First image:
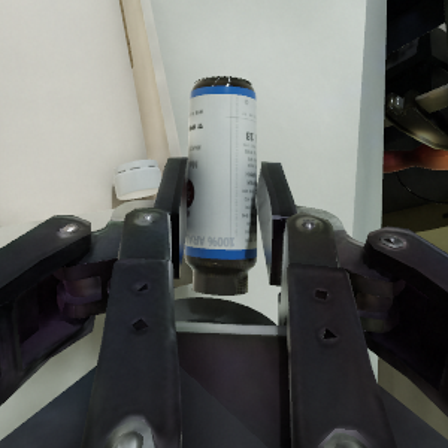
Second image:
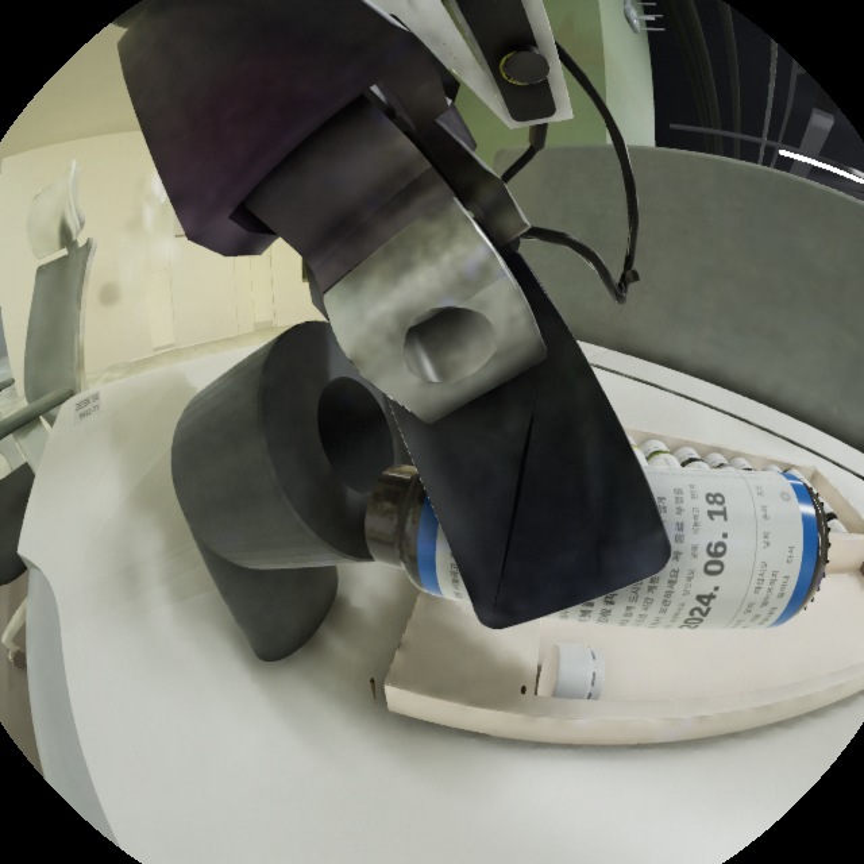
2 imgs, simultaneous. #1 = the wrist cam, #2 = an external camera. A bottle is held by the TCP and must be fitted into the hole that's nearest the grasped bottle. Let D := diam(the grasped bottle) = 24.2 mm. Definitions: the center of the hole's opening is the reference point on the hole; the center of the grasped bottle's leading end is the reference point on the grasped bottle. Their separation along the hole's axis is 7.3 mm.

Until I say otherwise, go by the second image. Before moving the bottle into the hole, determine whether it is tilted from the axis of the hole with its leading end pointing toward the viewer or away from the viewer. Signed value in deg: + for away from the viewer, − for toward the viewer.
2
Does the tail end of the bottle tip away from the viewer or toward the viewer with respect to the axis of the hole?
Toward
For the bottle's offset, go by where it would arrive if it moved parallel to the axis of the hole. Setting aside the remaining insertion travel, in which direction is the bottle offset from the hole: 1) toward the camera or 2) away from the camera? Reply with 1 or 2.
1
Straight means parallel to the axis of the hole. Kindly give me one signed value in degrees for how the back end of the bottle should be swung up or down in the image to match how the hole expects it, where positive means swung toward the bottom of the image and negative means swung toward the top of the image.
-19°
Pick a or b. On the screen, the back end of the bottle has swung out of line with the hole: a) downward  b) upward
a
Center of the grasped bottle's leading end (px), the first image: (220, 289)
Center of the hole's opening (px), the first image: (203, 345)
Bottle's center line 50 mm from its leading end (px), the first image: (222, 138)
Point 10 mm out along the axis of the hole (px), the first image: (203, 312)
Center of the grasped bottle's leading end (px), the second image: (394, 514)
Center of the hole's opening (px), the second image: (360, 434)
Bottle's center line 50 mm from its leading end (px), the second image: (691, 549)
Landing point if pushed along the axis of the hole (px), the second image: (362, 520)
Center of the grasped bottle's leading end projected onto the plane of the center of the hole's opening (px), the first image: (219, 311)
